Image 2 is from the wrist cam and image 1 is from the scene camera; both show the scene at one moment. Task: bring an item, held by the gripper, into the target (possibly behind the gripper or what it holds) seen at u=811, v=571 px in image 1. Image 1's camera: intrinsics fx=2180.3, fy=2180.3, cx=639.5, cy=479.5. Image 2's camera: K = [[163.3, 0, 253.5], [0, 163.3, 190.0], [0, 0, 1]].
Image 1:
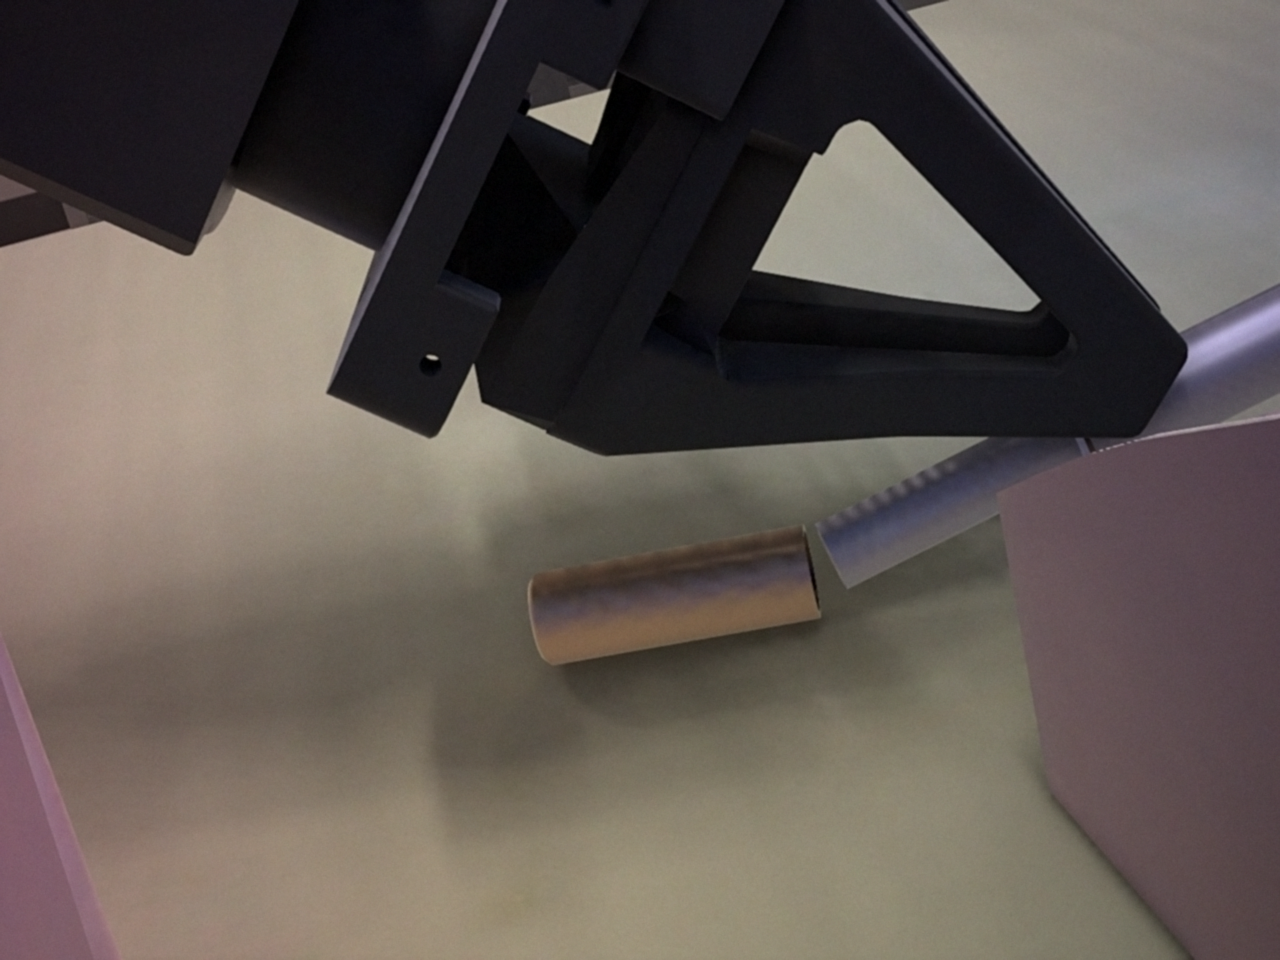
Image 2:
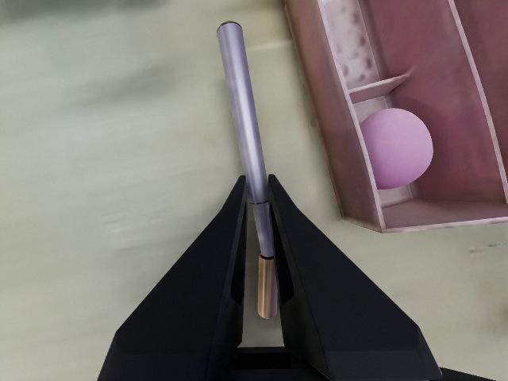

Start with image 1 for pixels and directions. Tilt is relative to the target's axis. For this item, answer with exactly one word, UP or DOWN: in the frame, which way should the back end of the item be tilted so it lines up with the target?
DOWN
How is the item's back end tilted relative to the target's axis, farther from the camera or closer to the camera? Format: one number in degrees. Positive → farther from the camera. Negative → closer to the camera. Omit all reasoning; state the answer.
5
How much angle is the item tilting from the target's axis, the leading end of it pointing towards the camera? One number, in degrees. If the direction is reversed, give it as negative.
5
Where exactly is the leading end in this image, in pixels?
[830, 556]
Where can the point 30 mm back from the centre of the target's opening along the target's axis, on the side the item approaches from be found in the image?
[1028, 532]
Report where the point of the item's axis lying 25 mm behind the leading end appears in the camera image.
[994, 476]
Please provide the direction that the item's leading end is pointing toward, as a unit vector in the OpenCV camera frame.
[-0.90, 0.44, 0.02]
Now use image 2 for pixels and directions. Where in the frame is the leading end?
[268, 252]
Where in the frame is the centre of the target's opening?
[268, 255]
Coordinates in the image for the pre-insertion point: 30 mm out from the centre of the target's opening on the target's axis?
[269, 212]
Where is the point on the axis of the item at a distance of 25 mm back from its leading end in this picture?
[262, 218]
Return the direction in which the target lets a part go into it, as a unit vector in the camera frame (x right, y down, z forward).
[-0.02, 1.00, -0.01]
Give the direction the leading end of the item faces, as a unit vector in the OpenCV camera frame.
[0.18, 0.96, 0.20]
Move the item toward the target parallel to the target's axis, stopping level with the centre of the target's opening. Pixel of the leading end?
[268, 256]
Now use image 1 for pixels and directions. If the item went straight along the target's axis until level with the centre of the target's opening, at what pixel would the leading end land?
[809, 560]
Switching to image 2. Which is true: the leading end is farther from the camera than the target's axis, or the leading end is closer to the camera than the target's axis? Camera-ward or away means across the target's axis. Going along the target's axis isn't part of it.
Closer
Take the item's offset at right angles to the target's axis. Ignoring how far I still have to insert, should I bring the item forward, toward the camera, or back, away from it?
I should bring it back.
